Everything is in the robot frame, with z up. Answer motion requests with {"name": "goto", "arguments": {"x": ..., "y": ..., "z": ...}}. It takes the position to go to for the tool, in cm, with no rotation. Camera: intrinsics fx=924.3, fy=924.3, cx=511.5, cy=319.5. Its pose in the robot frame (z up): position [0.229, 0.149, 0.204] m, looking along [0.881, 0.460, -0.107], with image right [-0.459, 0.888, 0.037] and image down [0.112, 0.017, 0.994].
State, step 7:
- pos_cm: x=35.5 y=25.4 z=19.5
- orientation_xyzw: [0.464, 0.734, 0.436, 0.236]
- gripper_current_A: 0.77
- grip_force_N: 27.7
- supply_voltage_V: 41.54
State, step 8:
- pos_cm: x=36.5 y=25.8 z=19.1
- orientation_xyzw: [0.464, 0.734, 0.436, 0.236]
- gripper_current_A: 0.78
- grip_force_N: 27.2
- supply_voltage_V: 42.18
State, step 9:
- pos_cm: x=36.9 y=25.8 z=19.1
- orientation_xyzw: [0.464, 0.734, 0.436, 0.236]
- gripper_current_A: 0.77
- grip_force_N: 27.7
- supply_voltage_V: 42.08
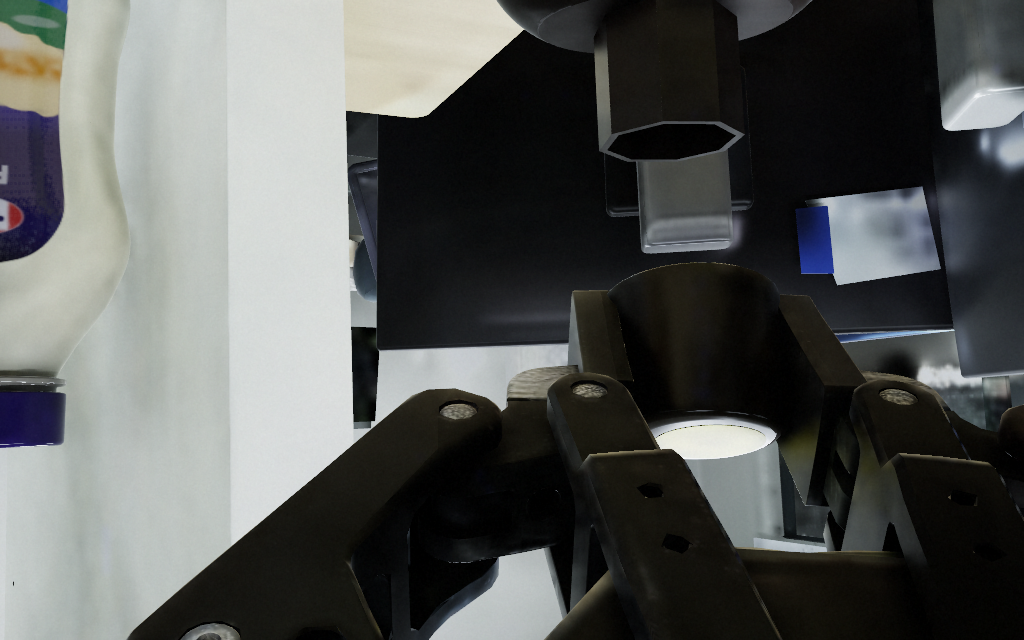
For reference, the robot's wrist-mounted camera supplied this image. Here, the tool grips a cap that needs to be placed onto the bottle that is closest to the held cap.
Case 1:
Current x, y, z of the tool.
x=36.9 y=25.8 z=19.1
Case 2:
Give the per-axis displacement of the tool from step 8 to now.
x=0.4 y=0.0 z=0.0
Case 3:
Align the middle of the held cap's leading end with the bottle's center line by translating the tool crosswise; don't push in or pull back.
{"name": "goto", "arguments": {"x": 36.7, "y": 25.4, "z": 19.1}}
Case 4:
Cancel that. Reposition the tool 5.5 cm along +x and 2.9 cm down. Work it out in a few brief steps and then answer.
Now at x=36.9 y=25.8 z=19.1
Move by x=5.5 y=0.0 z=-2.9
x: 36.9 + 5.5 = 42.4
y: 25.8 + 0.0 = 25.8
z: 19.1 - 2.9 = 16.2
So: {"name": "goto", "arguments": {"x": 42.4, "y": 25.8, "z": 16.2}}
